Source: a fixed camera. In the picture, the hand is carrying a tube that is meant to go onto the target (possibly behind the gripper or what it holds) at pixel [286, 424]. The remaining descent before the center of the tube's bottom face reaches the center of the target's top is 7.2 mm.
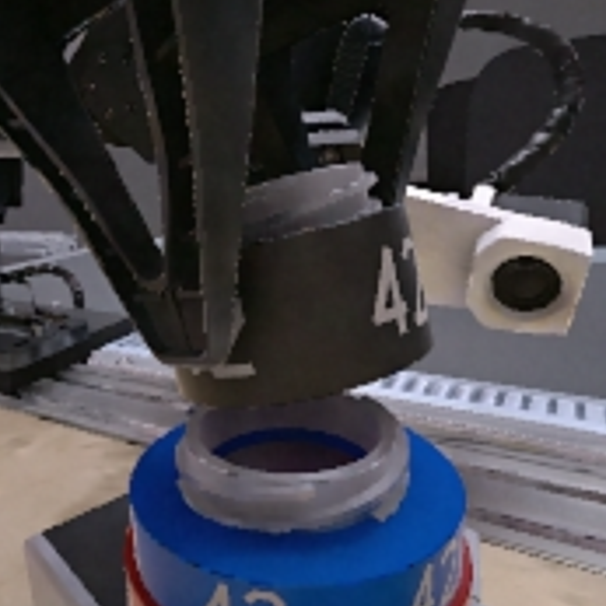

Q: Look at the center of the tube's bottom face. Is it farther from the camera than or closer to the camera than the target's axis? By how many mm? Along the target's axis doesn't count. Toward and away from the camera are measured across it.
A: Farther, 12.4 mm
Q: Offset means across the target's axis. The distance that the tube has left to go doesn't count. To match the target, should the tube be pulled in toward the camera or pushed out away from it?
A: Pulled in
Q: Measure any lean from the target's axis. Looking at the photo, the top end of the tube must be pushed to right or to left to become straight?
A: right
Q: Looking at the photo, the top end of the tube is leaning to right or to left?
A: left
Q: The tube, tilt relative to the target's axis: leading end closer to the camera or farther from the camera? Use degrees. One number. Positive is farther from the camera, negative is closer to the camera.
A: -7
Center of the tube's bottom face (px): x=300, y=363
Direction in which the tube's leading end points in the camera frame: [0.24, 0.97, 0.10]
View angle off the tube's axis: 76°
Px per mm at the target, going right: 5.5
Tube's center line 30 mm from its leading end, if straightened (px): x=297, y=213
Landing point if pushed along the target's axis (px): x=301, y=396
